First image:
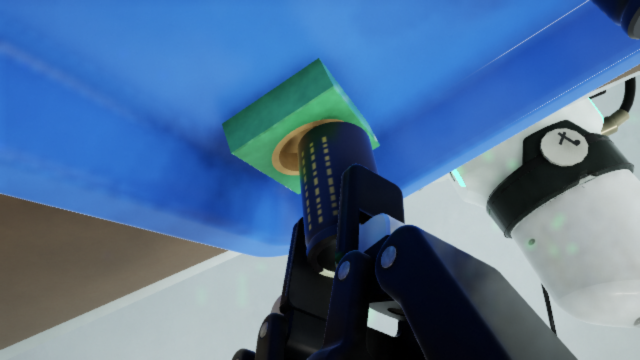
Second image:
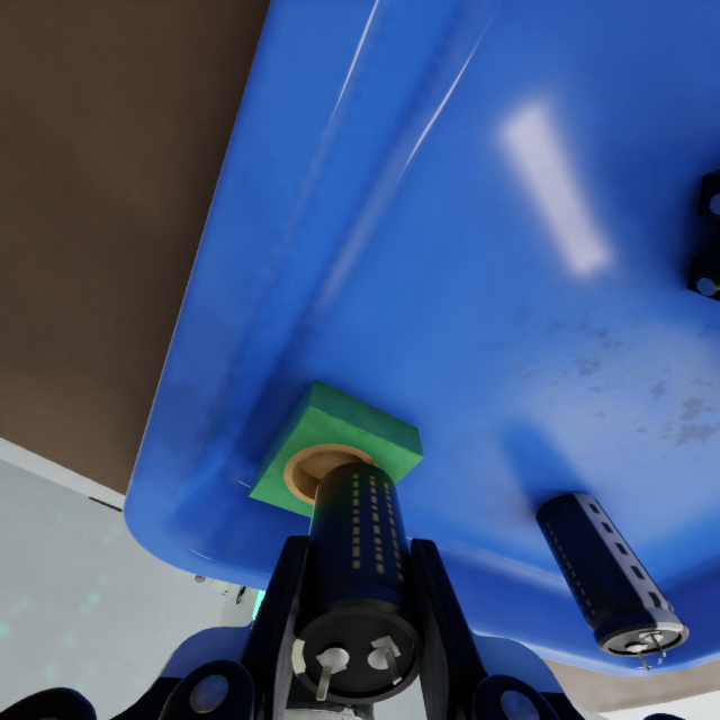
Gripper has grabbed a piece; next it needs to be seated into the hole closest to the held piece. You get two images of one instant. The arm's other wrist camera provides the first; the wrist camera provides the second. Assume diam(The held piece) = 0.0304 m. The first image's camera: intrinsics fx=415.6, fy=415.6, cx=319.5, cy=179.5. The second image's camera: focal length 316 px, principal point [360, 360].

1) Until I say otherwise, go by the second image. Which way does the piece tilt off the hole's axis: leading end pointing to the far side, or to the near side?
far side

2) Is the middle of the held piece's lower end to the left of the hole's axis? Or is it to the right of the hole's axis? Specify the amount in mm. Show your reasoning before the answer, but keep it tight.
Leading end at [356, 496], hole at [332, 478]
Gap along the axis ≈ 6.7 mm
Pushed straight in, it lands at [356, 481]
Its miss has a component of 24.1 px right
Scale that way ≈ 2.56 px/mm
Offset = 24.1 / 2.56 = 9.4 mm
=> 9.4 mm right

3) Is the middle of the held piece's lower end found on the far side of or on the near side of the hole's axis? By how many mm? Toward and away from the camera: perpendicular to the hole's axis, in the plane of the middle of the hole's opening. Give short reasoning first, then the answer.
The second image: leading end at [356, 496], hole at [332, 478]
The first image: leading end at [333, 147], hole at [313, 149]
Let g be the gap along the axis, d the offset away from the second image's camera, and s the offset to the right in the second image
s ≈ 9.4 mm
In the second image it looks 5.9 mm out along the axis: 0.79 g + 0.61 d - 0.03 s = 5.9
In the first image it looks 7.9 mm across the axis (right is positive): 0.68 d + 0.73 s = 7.9
Solving: g = 6.6 mm, d = 1.5 mm
=> 1.5 mm to the far side
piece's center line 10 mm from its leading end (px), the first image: [336, 165]
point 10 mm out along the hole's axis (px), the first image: [321, 167]
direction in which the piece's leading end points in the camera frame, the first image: [-0.10, -0.76, 0.64]
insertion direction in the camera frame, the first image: [-0.35, -0.81, 0.48]
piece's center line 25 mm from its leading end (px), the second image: [357, 552]
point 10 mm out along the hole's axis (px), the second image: [330, 501]
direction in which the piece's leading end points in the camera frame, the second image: [-0.02, -0.24, 0.97]
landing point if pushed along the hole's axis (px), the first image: [328, 135]
